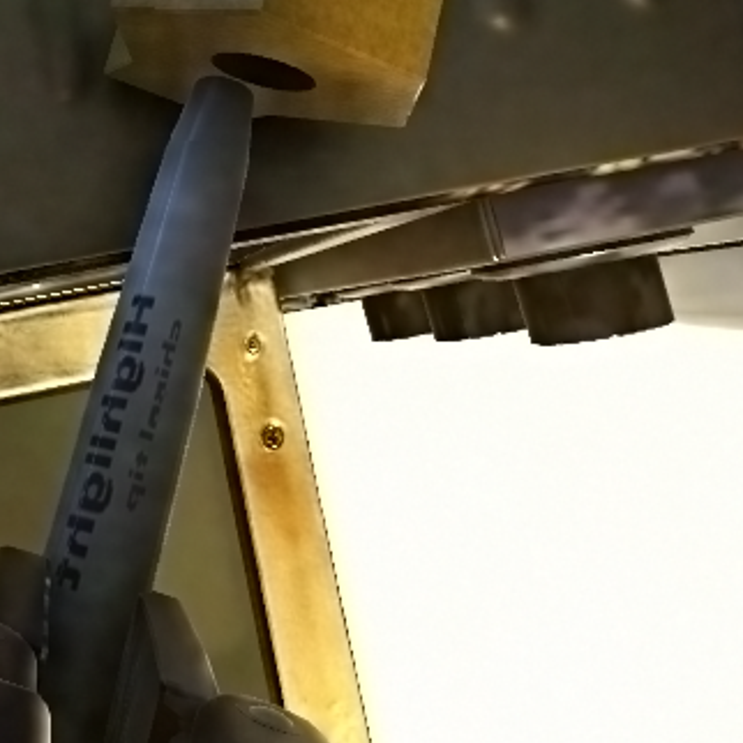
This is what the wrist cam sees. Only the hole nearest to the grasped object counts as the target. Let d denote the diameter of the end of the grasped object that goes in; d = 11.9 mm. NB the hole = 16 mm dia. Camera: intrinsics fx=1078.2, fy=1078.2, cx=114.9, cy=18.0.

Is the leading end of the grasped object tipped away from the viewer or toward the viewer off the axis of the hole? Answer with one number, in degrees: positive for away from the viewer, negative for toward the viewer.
12
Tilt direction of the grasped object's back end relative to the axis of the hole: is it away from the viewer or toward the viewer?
Toward
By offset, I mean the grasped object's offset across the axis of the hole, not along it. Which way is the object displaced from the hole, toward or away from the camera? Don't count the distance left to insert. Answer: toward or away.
away
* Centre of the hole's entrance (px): [262, 72]
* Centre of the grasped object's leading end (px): [224, 90]
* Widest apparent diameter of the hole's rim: 108 px
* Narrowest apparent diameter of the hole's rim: 29 px
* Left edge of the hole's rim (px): [210, 58]
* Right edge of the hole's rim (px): [315, 86]
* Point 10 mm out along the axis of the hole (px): [246, 135]
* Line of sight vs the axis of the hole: 74 degrees
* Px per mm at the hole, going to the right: 6.7
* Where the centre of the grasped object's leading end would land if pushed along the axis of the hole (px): [229, 70]
